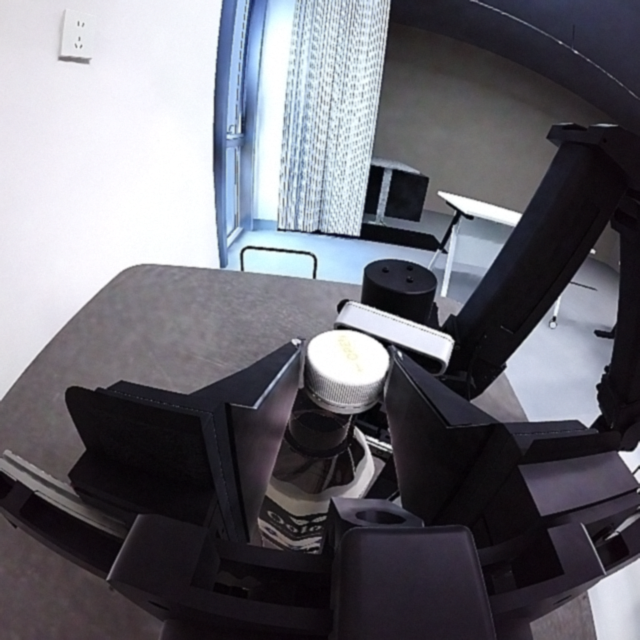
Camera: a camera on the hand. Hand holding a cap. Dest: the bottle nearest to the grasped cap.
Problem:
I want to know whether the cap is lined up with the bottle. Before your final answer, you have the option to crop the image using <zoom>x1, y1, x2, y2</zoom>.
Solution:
<zoom>240, 310, 400, 470</zoom>
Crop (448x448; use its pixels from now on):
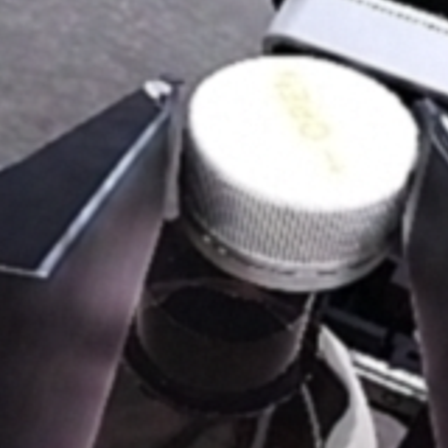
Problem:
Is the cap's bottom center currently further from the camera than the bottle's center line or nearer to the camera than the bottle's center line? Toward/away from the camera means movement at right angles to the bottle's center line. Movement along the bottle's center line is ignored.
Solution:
Further
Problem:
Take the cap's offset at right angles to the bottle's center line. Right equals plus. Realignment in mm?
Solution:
-6.0 mm
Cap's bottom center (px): (288, 207)
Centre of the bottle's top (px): (229, 268)
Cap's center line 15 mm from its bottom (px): (305, 121)
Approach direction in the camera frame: [-0.11, 0.81, 0.57]
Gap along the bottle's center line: 9.3 mm
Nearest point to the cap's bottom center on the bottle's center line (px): (238, 224)
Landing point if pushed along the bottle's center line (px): (277, 251)
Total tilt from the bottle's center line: 2 deg
